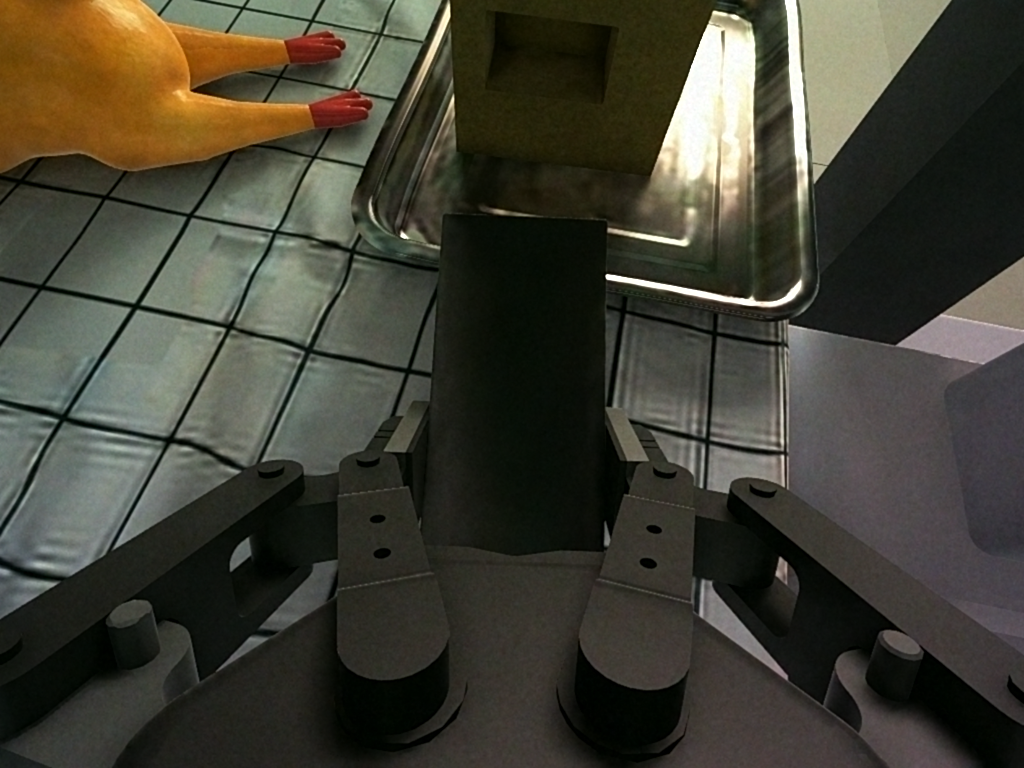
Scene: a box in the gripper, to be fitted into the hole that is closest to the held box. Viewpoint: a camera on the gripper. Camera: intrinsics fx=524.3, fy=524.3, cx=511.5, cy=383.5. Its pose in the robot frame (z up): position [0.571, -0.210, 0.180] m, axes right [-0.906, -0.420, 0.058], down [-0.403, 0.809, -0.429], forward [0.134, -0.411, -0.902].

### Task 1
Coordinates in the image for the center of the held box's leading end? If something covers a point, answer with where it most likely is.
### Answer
[524, 239]
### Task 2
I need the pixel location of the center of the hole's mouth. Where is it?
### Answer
[548, 60]
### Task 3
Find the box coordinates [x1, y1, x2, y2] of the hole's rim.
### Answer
[484, 9, 620, 104]
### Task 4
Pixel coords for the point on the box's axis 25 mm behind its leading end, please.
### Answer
[521, 313]
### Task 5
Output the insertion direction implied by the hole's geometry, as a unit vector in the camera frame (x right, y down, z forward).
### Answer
[0.11, -0.89, 0.43]
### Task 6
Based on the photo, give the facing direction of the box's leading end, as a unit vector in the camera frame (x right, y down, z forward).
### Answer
[0.04, -0.97, 0.24]
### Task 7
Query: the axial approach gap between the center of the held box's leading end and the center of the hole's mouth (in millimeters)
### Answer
90.0
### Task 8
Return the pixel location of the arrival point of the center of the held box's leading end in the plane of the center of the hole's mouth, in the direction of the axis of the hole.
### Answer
[548, 61]
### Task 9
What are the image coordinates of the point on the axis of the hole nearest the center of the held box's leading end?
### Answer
[524, 239]
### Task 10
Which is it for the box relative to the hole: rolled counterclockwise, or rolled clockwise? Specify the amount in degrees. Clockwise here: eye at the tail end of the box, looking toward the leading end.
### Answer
2° counterclockwise
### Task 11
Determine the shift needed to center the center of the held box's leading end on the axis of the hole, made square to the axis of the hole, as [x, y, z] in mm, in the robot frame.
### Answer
[0.0, 0.0, 0.2]
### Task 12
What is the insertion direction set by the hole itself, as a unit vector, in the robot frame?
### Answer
[0.32, -0.95, 0.00]
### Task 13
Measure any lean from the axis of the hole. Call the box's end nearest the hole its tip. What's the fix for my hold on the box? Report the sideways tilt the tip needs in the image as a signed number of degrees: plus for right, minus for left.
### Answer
5°
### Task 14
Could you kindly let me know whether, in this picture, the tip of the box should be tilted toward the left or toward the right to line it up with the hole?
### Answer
The tip should be tilted toward the right.
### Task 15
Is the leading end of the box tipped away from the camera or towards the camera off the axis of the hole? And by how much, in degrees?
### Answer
12° towards
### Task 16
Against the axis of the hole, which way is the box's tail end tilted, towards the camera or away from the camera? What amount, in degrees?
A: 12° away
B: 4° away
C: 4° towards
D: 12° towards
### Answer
A
